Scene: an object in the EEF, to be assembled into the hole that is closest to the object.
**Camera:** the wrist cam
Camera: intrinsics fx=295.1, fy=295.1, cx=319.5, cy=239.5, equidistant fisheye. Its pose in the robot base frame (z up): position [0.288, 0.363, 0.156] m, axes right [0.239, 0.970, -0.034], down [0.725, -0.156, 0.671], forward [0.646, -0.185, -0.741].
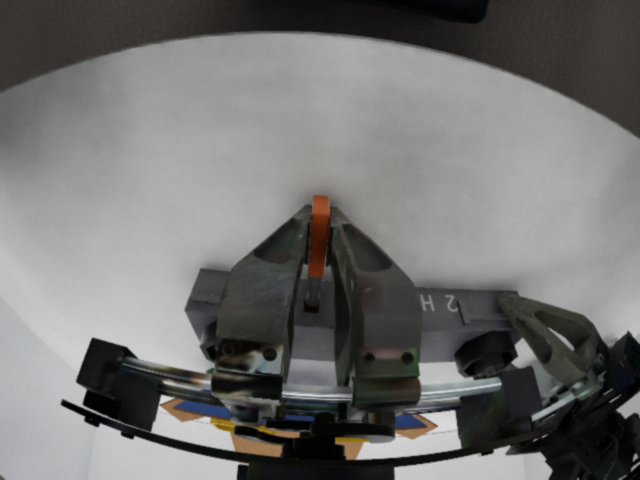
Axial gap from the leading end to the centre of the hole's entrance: 1.4 mm

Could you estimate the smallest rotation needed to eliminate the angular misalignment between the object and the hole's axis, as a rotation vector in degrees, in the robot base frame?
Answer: [3, 7, -1]

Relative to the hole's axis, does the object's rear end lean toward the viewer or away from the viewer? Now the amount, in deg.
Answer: Away, 8°

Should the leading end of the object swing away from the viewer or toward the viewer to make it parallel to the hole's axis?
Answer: Away

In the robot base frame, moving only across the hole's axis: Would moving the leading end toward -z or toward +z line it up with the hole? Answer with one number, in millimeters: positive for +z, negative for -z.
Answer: 1.7

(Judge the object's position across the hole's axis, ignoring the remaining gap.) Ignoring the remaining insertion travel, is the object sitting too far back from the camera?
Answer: Yes.
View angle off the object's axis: 44°
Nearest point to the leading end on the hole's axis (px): x=311, y=304
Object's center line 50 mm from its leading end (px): x=318, y=232
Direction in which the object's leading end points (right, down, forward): [-0.07, 0.83, 0.55]
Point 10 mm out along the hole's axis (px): x=312, y=296
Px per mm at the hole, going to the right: 1.7
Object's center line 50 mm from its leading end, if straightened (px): x=320, y=240
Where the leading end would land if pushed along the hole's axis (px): x=312, y=304
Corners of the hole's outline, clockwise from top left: x=304, y=299, x=319, y=300, x=319, y=313, x=303, y=312

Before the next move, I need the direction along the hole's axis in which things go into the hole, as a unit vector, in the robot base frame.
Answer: [0.95, -0.32, 0.01]
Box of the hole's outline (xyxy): [303, 299, 319, 313]
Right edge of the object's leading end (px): x=319, y=303

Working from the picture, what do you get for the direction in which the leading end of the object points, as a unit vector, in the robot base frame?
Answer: [0.94, -0.30, 0.15]
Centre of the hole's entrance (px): x=311, y=306
